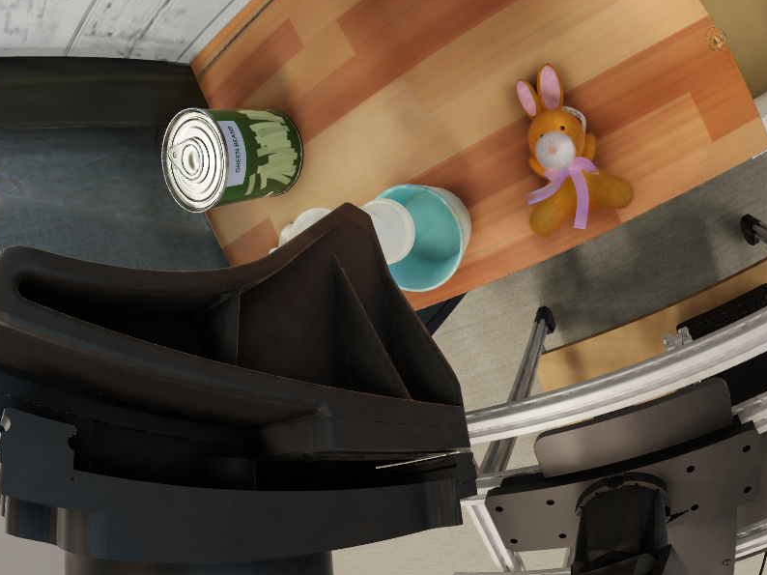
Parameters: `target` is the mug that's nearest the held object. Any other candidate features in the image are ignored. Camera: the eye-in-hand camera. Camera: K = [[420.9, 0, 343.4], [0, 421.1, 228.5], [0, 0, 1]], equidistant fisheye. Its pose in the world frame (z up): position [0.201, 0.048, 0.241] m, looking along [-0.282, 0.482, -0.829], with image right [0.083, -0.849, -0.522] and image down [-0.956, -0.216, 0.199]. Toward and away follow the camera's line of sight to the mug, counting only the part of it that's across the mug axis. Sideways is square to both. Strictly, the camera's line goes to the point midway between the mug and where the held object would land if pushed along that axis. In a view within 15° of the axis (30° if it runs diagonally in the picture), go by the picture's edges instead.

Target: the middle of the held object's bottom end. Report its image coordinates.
[385, 230]
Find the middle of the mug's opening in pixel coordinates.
[410, 239]
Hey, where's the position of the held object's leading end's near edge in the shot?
[412, 216]
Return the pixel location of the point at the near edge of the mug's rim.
[453, 217]
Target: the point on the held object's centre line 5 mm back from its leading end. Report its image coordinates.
[380, 232]
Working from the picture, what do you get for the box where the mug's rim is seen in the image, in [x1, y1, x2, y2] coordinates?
[364, 187, 460, 288]
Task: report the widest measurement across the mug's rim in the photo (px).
104 px
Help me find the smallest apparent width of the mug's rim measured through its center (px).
92 px
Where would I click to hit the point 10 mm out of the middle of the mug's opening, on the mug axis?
[402, 243]
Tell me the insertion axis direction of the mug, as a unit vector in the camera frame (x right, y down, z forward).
[0.52, -0.20, 0.83]
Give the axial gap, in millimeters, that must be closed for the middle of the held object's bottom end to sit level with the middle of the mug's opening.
33.8 mm
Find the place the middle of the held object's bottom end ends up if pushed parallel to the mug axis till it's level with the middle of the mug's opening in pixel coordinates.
[414, 217]
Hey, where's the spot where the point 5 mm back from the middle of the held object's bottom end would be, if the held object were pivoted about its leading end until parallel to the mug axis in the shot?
[380, 233]
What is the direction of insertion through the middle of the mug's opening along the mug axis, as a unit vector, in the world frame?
[0.00, 0.00, -1.00]
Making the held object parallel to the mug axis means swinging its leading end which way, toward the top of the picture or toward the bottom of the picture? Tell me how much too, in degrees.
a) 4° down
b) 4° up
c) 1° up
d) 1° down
b
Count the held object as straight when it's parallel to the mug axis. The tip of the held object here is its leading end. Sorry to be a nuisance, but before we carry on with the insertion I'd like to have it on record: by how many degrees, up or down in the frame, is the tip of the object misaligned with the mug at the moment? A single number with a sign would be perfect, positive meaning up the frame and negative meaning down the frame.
-4°
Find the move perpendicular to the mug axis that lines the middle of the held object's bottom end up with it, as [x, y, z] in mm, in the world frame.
[-12.2, 0.6, 0.0]
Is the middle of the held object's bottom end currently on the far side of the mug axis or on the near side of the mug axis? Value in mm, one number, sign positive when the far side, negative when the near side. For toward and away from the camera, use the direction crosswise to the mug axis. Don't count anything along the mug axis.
-8.0
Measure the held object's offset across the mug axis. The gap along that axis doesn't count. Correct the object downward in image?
Yes
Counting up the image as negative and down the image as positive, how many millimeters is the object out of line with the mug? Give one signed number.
-9.2 mm
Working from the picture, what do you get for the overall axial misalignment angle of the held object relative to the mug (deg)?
4°
